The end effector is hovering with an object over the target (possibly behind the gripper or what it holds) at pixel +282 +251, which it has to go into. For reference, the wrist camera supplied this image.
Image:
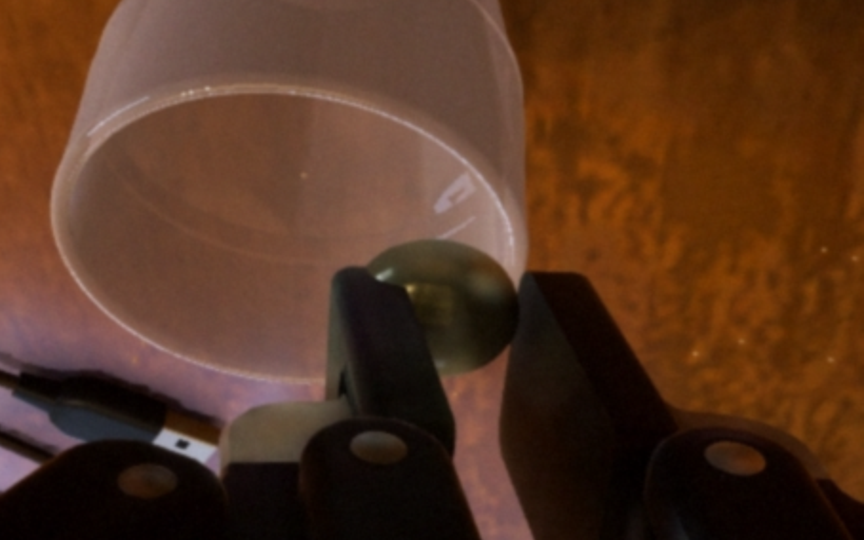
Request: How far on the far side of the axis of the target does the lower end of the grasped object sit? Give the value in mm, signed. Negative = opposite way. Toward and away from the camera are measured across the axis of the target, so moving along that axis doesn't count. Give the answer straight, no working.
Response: 0

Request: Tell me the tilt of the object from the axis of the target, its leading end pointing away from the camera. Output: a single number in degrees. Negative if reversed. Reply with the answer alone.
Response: 6

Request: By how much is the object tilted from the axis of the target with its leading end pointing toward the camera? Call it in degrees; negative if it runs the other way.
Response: -6

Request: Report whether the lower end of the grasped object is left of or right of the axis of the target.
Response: Right

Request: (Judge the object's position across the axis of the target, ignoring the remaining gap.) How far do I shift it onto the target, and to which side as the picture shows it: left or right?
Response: 16 mm to the left
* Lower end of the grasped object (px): [435, 285]
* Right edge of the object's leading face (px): [515, 294]
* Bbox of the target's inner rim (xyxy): [67, 96, 508, 377]
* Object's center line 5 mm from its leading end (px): [433, 320]
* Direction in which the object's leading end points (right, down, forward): [0.18, -0.72, 0.67]
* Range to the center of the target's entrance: 17.3 cm
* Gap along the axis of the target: 3 mm
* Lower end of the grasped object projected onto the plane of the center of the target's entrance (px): [437, 266]
